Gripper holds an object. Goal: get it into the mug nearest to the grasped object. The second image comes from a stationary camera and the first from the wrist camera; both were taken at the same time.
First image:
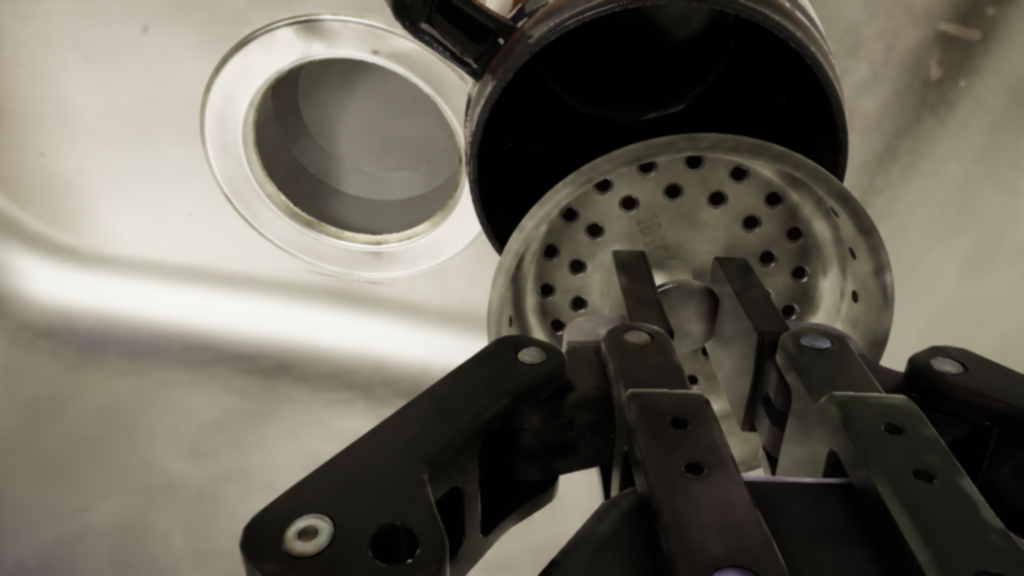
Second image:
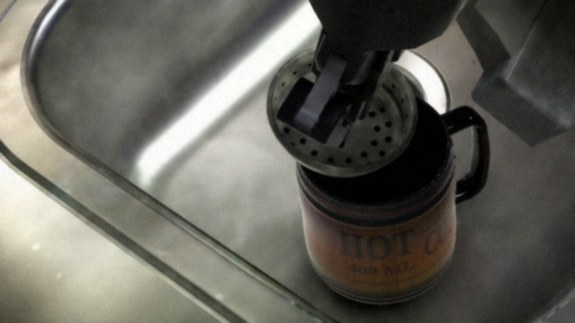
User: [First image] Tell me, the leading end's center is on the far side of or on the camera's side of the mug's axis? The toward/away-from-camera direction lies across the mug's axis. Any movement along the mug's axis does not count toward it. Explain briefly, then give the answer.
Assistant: The first image: leading end at (670, 280), mug at (654, 184)
The second image: leading end at (337, 128), mug at (373, 144)
Let g be the gap along the axis, d the offset away from the first image's camera, and s the offset to the right in the first image
s ≈ 0.4 mm
In the first image it looks 22.4 mm out along the axis: 0.56 g + 0.83 d = 22.4
In the second image it looks -19.4 mm across the axis (right is positive): -0.96 d - 0.29 s = -19.4
Solving: g = 10.2 mm, d = 20.1 mm
Final answer: far side
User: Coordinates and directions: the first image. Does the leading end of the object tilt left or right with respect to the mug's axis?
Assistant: left
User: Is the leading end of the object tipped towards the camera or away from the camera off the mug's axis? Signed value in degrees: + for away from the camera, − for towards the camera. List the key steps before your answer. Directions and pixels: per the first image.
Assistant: Leading end at (670, 280)
20 mm back along its center line: (683, 325)
If it were straight, that would be at (680, 341)
The difference has a component of 13.5 px towards the camera
At about 3.37 px/mm, that's 13.5 / 3.37 = 4.0 mm
Its back end leans asin(4.0 / 20) = 12° that way, so its leading end points away from the camera
Final answer: 12
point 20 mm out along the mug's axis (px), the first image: (662, 238)
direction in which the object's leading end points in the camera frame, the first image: [0.05, -0.49, 0.87]
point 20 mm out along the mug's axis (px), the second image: (372, 122)
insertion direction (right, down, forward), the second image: [0.11, 0.60, 0.80]
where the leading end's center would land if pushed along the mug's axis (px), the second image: (339, 139)
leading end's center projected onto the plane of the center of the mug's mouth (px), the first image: (666, 252)
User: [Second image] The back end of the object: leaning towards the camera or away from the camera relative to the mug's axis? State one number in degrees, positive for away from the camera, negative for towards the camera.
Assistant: -7
